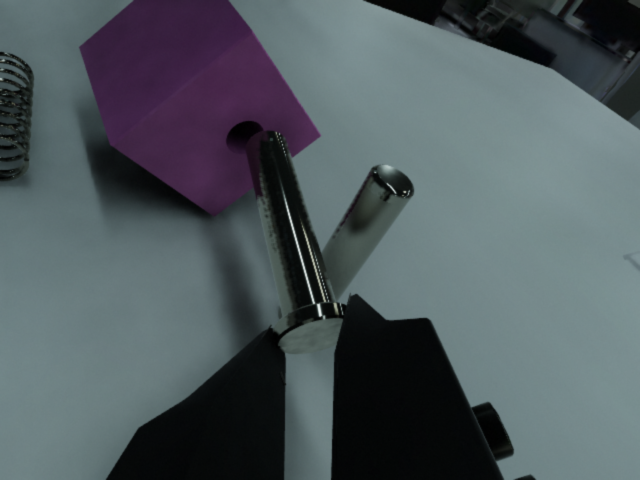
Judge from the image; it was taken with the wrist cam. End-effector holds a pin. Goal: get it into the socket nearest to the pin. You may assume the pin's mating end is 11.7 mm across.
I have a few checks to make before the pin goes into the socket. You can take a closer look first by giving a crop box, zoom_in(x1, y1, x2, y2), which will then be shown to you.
zoom_in(130, 0, 440, 310)
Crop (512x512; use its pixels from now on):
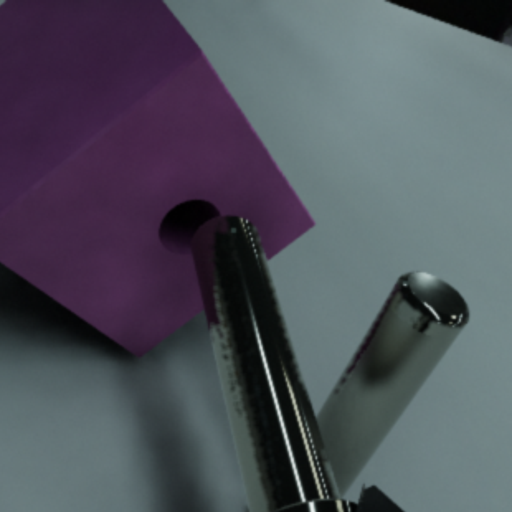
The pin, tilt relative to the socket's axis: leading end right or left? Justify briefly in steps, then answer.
Leading end at (224, 239)
50 mm back along its center line: (292, 496)
If it were straight, that would be at (370, 469)
The difference has a component of 79.7 px left
At about 7.65 px/mm, that's 79.7 / 7.65 = 10.4 mm
Its tail end leans asin(10.4 / 50) = 12° that way, so its leading end points right
=> right
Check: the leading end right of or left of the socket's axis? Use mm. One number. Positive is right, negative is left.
4.1
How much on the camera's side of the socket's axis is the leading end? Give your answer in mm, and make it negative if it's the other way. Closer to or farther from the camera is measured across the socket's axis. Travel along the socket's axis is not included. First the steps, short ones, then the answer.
Leading end at (224, 239), socket at (190, 228)
Gap along the axis ≈ 14.0 mm
Pushed straight in, it lands at (194, 192)
Its miss has a component of 28.5 px towards the camera
Scale that way ≈ 4.3 px/mm
Offset = 28.5 / 4.3 = 6.6 mm
=> 6.6
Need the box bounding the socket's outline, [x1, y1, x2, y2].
[158, 199, 221, 254]
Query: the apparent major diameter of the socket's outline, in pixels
66 px
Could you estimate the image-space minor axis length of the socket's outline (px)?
51 px
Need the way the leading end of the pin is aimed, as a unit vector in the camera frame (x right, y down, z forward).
[-0.25, -0.79, 0.56]
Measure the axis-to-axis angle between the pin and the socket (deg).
13°
